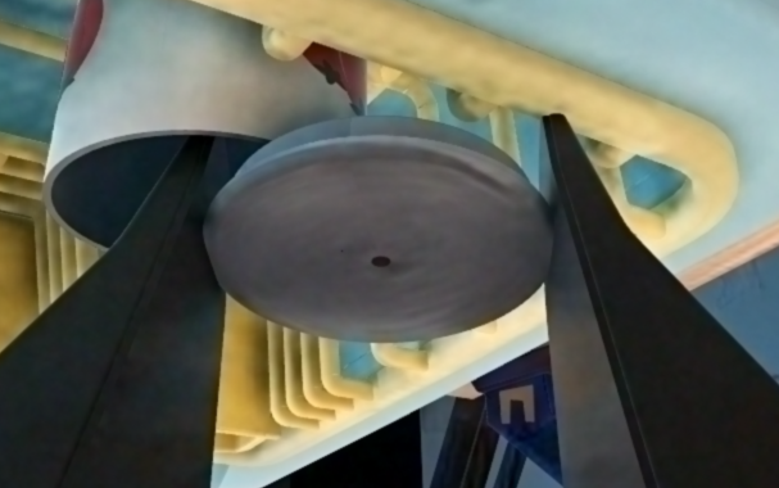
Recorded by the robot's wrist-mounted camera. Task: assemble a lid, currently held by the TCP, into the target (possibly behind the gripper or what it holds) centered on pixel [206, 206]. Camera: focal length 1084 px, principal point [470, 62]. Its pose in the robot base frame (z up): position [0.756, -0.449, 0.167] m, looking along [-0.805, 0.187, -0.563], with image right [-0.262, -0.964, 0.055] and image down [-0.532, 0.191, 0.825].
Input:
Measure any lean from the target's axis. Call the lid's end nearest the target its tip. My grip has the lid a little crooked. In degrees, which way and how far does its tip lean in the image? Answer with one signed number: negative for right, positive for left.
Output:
-3°
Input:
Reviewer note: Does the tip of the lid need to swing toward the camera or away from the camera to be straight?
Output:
The tip needs to swing 8° toward the camera.
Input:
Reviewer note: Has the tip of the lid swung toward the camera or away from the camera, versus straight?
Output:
The tip has swung 8° away from the camera.
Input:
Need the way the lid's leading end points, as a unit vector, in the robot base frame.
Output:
[-0.15, 0.02, -0.99]
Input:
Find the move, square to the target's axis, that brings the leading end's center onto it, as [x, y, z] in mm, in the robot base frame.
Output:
[-0.2, 26.5, 0.0]
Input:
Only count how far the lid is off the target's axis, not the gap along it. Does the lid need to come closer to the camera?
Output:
No.
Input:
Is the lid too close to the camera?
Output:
Yes.
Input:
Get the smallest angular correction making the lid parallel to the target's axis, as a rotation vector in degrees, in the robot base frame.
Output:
[-1, -9, 0]
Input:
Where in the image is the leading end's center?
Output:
[383, 212]
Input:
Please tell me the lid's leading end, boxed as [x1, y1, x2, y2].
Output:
[227, 114, 536, 292]
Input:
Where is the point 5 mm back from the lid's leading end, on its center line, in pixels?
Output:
[382, 244]
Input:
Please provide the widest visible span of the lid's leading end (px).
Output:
309
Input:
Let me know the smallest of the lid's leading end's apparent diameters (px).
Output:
179
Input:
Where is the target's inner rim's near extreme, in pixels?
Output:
[199, 130]
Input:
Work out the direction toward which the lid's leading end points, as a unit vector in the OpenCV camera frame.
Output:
[-0.03, -0.73, 0.68]
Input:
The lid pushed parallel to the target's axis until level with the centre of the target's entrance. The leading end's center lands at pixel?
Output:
[382, 173]
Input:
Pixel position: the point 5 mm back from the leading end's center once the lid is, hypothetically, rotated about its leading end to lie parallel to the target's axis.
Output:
[383, 246]
